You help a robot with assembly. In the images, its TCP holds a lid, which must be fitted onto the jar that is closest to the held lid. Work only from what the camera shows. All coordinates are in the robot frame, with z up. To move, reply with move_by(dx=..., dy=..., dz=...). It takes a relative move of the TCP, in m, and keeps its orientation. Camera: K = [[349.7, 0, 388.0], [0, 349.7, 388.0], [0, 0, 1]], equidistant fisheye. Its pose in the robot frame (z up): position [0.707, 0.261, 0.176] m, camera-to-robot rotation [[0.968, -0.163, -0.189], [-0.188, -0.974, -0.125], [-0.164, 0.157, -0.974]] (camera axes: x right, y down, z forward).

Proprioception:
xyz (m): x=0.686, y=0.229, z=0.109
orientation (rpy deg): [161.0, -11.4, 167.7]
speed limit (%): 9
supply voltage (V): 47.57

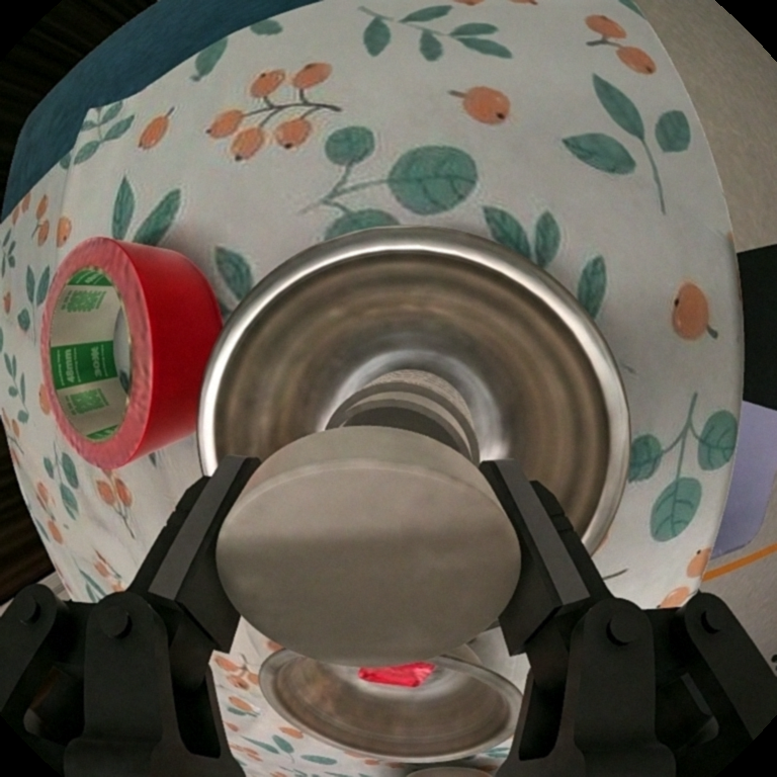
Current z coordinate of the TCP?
0.109 m
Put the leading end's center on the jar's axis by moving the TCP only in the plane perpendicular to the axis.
move_by(dx=0.000, dy=0.002, dz=0.000)
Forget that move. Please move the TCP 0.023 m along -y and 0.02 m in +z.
move_by(dx=0.000, dy=-0.023, dz=0.020)
